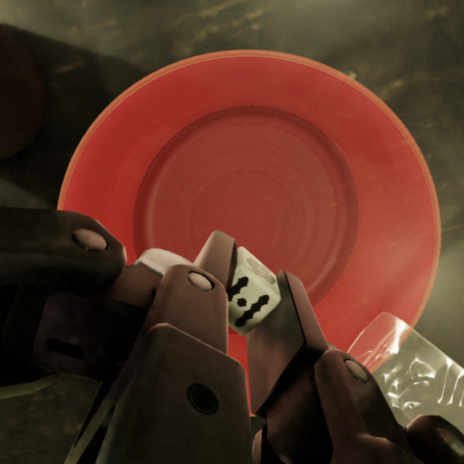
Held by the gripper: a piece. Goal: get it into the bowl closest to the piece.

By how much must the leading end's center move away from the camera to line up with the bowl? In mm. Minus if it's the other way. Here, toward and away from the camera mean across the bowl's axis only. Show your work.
Leading end at [242, 278], bowl at [244, 256]
Gap along the axis ≈ 2.3 mm
Pushed straight in, it lands at [242, 275]
Its miss has a component of 18.9 px away from the camera
Scale that way ≈ 3.0 px/mm
Offset = 18.9 / 3.0 = 6.3 mm
Answer: -6.3
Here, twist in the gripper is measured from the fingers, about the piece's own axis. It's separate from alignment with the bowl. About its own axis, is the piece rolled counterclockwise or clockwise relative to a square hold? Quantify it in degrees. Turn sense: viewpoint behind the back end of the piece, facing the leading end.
11° clockwise
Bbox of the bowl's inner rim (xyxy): [61, 55, 435, 412]
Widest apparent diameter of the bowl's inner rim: 377 px
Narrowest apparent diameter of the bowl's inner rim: 355 px
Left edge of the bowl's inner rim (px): [60, 250]
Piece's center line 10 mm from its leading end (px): [242, 292]
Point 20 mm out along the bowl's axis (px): [243, 281]
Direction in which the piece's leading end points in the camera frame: [0.02, -0.27, 0.96]
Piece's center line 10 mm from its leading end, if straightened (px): [242, 291]
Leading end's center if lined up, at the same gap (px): [244, 259]
